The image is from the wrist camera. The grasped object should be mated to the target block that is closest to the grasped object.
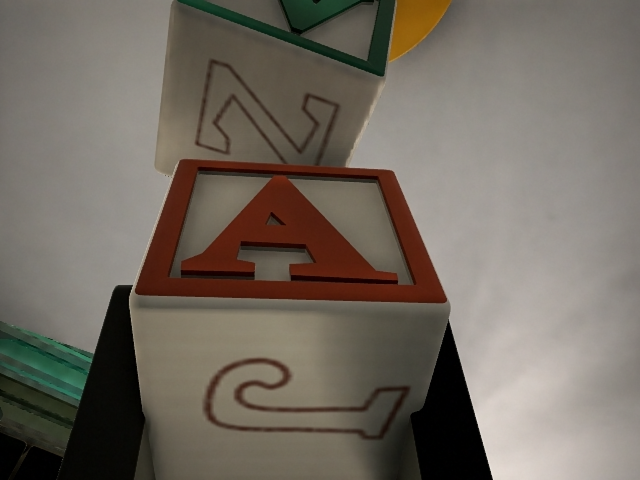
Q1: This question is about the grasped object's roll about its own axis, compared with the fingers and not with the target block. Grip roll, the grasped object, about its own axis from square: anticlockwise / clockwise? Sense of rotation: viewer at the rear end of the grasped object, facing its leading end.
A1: clockwise

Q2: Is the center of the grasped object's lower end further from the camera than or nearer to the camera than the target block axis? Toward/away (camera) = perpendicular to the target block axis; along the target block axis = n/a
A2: further

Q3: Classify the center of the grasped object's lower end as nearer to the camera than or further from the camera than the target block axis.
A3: further

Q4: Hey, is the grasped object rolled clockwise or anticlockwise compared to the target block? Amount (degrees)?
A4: 12° anticlockwise

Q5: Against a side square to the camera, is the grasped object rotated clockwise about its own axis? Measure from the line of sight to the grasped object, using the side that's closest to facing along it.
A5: yes

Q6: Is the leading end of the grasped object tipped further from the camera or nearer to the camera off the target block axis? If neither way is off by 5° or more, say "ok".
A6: further

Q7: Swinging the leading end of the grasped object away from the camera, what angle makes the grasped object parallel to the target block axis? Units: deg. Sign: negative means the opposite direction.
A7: -15

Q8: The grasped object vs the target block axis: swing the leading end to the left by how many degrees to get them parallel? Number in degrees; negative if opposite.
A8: -8

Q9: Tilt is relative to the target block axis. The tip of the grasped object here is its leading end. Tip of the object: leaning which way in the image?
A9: Left
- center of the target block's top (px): [256, 132]
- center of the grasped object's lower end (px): [282, 252]
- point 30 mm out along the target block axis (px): [192, 281]
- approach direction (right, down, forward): [0.15, -0.69, 0.70]
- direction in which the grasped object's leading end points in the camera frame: [-0.07, -0.54, 0.84]
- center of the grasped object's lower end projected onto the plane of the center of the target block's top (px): [296, 205]
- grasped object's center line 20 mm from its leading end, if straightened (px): [250, 364]
